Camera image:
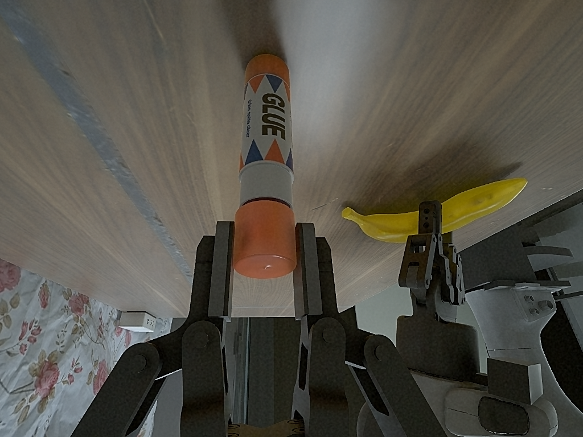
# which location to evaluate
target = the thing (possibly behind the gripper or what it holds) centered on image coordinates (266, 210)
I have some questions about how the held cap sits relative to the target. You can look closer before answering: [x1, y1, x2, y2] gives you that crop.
[200, 190, 320, 310]
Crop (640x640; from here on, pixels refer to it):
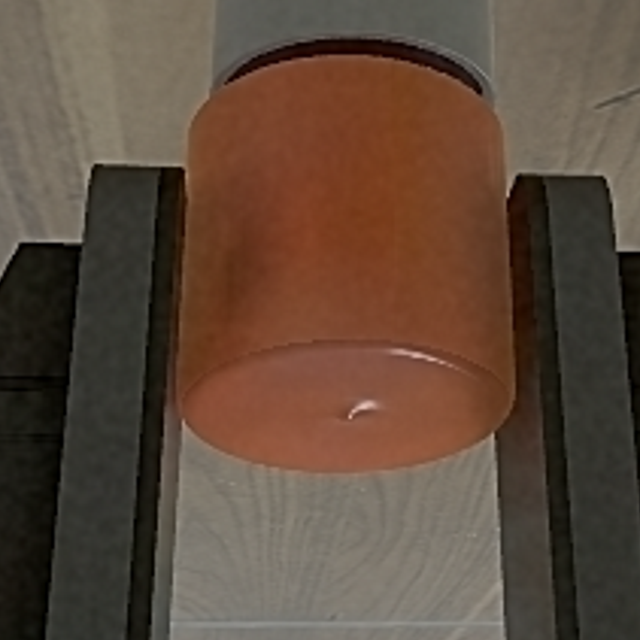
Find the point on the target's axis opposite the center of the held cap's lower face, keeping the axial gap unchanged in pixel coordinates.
(353, 146)
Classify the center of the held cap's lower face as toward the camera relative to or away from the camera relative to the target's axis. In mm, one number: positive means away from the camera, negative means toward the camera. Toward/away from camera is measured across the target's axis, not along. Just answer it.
0.4
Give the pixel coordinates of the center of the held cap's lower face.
(347, 147)
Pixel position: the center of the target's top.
(353, 106)
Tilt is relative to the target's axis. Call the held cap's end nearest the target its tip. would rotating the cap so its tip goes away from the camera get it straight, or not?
no
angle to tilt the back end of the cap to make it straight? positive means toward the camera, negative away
-6.3°
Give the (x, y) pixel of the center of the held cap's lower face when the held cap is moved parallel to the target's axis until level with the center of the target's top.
(347, 108)
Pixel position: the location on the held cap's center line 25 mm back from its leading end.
(347, 418)
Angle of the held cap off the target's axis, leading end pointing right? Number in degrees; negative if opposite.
-0.6
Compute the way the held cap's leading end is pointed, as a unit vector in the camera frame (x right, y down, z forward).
[-0.05, -0.84, 0.54]
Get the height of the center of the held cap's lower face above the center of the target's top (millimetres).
3.8 mm
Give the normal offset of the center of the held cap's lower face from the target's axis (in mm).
0.6 mm
